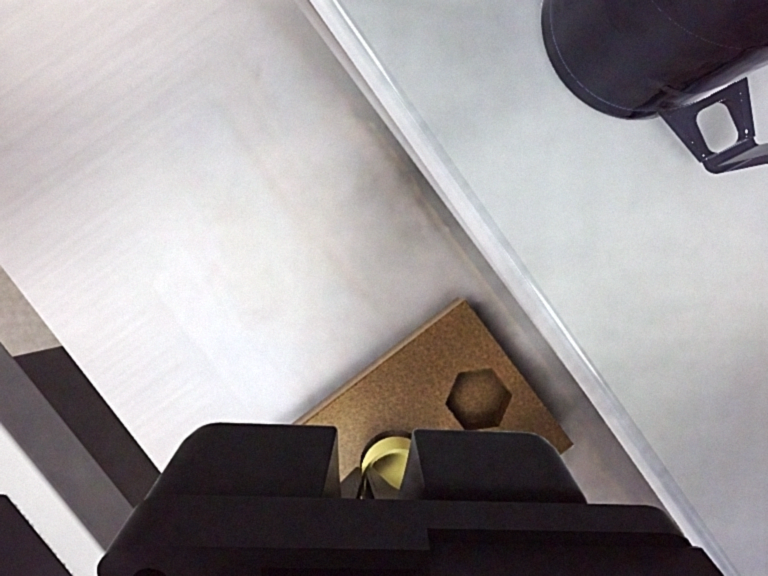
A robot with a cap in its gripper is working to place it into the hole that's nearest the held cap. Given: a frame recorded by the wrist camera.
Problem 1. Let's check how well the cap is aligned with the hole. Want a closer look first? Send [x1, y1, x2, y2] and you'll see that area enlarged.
[340, 390, 470, 520]
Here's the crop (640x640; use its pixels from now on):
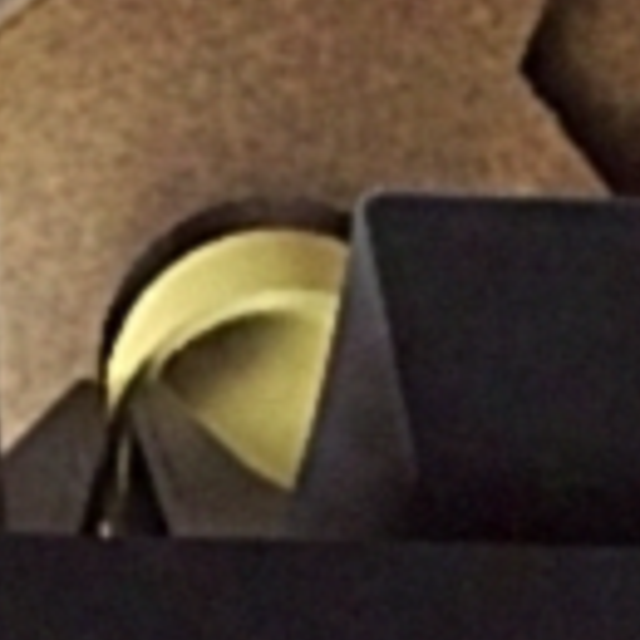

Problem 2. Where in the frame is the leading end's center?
(275, 395)

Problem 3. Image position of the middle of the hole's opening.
(269, 364)

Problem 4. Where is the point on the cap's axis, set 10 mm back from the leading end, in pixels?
(283, 456)

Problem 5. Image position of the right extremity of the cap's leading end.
(444, 372)

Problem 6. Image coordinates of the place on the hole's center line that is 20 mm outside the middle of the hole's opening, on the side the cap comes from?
(284, 491)

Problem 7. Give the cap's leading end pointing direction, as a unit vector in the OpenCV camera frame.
[-0.03, 0.01, 1.00]

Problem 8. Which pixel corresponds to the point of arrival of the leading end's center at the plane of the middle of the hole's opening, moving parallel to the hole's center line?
(269, 342)

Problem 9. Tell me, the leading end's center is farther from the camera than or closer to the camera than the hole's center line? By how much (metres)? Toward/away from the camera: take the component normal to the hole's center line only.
Closer, 0.002 m

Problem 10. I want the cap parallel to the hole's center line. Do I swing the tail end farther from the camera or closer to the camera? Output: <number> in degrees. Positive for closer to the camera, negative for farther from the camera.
-2
